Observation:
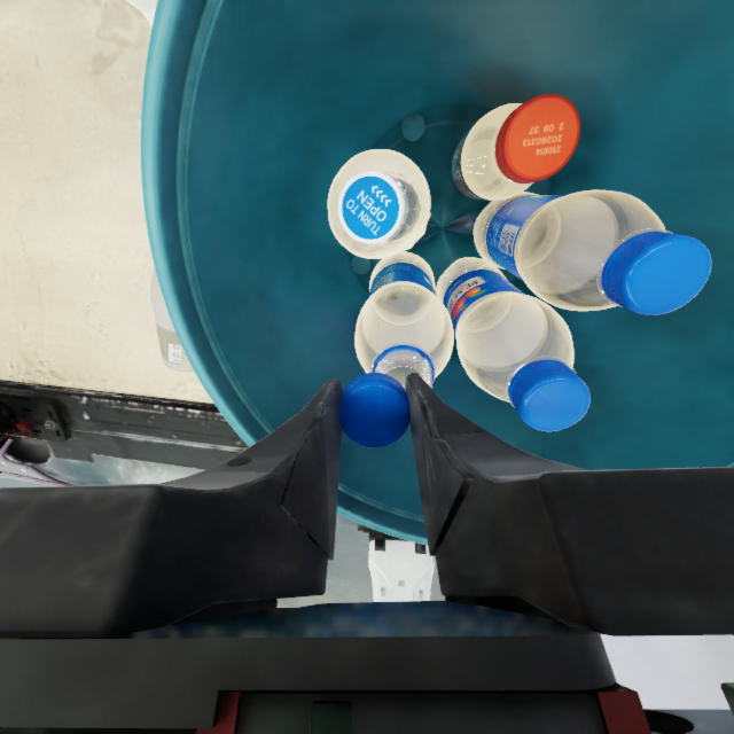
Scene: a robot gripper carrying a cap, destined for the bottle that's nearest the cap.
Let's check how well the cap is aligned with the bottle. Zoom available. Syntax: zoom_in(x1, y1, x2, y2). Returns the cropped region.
zoom_in(300, 320, 470, 490)
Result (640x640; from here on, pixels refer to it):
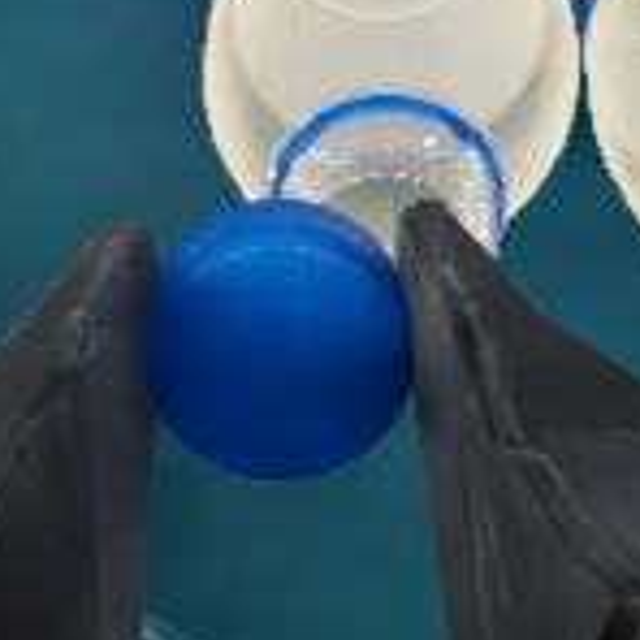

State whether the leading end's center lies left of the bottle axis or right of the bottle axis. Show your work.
Leading end at (279, 323), bottle at (387, 258)
Gap along the axis ≈ 9.5 mm
Pushed straight on, it lands at (284, 280)
Its miss has a component of 100.8 px left
Scale that way ≈ 8.14 px/mm
Offset = 100.8 / 8.14 = 12.4 mm
Answer: left

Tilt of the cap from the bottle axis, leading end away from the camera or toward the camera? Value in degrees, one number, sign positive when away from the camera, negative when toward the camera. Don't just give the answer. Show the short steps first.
Leading end at (279, 323)
10 mm back along its center line: (279, 353)
If it were straight, that would be at (273, 373)
The difference has a component of 18.3 px toward the camera
At about 7.5 px/mm, that's 18.3 / 7.5 = 2.4 mm
Its rear end leans asin(2.4 / 10) = 14° that way, so its leading end points away from the camera
Answer: 14

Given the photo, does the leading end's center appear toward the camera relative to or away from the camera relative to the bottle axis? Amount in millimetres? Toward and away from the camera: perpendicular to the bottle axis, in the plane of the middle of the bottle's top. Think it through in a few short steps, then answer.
Leading end at (279, 323), bottle at (387, 258)
Gap along the axis ≈ 9.5 mm
Pushed straight on, it lands at (284, 280)
Its miss has a component of 29.2 px away from the camera
Scale that way ≈ 6.98 px/mm
Offset = 29.2 / 6.98 = 4.2 mm
Answer: away, 4.2 mm
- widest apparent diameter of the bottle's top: 204 px
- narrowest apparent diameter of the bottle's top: 175 px
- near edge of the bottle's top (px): (394, 166)
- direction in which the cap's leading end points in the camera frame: [0.02, -0.22, 0.98]
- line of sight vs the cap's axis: 19°
